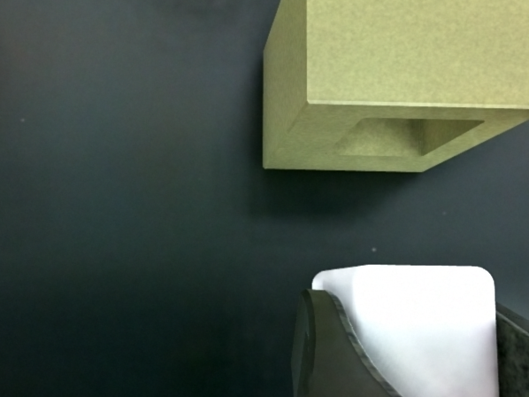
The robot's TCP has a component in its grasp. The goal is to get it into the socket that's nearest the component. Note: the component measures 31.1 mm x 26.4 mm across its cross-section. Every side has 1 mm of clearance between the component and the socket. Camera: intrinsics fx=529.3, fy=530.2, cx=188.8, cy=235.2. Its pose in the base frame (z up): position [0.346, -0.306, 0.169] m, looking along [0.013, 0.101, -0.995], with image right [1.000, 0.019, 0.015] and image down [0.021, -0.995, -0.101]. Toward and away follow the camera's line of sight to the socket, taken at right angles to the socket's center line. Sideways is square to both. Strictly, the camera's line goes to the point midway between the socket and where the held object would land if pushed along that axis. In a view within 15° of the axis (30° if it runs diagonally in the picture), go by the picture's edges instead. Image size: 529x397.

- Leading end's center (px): (391, 268)
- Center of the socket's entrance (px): (396, 139)
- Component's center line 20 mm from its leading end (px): (393, 365)
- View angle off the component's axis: 88°
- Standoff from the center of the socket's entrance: 34.3 mm
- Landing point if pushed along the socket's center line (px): (388, 111)
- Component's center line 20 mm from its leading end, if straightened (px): (393, 365)
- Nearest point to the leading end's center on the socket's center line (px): (398, 273)

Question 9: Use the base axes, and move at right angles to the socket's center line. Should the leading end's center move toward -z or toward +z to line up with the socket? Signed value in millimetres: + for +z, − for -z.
-20.8

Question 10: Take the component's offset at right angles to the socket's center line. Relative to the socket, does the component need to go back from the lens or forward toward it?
Back from the lens, 23.1 mm.

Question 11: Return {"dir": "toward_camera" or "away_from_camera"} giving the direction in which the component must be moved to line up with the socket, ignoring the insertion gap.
{"dir": "away_from_camera"}

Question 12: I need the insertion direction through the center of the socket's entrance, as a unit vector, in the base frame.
[0.00, 1.00, 0.00]

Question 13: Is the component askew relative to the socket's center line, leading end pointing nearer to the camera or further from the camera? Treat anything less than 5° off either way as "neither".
neither

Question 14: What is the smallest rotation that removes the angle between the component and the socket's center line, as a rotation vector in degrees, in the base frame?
[0, 0, 0]

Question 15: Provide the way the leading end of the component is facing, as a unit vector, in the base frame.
[-0.01, 1.00, 0.00]

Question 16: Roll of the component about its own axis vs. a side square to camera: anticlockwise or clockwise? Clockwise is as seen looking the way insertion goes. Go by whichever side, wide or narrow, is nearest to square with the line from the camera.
Clockwise

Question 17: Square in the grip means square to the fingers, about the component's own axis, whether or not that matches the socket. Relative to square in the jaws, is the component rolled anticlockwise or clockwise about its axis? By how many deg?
Clockwise, 1°
